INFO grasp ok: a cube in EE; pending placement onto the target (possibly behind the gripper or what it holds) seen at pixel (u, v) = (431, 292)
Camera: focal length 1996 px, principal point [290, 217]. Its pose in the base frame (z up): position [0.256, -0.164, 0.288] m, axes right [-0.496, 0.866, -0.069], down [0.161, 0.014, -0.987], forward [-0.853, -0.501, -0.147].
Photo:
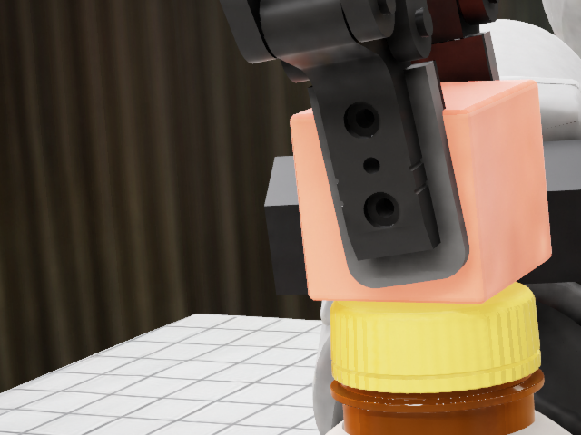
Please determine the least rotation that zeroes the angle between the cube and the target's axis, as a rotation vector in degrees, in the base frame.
[0, -3, 0]
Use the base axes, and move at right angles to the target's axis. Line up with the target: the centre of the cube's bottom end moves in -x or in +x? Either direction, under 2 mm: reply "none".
none
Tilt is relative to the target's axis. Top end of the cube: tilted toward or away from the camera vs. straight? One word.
toward
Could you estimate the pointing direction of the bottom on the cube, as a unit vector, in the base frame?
[-0.06, 0.01, -1.00]
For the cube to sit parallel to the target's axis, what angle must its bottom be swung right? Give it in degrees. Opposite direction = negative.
-2
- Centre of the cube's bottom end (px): [432, 279]
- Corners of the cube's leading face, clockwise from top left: [306, 301], [387, 256], [554, 258], [484, 306]
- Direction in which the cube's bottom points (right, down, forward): [0.11, 0.98, 0.19]
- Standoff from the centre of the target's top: 2 mm
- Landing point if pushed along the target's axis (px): [433, 291]
